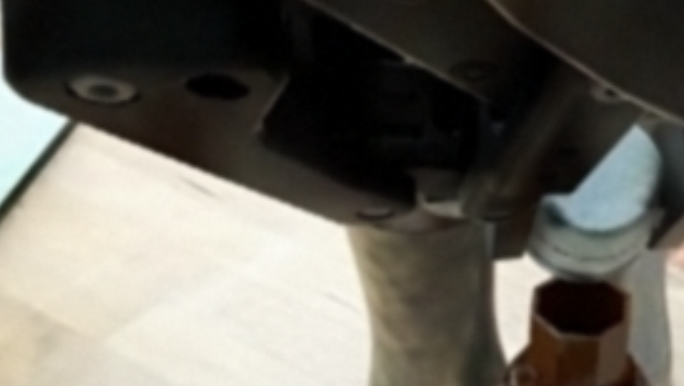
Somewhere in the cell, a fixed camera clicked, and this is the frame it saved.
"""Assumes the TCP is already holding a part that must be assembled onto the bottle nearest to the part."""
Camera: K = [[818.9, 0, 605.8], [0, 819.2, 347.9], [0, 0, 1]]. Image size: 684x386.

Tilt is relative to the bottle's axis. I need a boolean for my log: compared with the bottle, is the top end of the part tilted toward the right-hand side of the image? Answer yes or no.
yes
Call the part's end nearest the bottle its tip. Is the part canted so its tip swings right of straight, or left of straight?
Left
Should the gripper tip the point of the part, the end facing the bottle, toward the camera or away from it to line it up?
Toward the camera
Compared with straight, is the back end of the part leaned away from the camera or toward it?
Toward the camera
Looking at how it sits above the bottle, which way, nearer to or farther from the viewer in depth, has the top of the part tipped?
Toward the viewer
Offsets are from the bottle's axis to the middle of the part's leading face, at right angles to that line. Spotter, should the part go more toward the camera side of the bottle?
Yes
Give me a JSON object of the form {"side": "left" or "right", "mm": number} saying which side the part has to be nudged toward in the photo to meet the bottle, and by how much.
{"side": "right", "mm": 0.9}
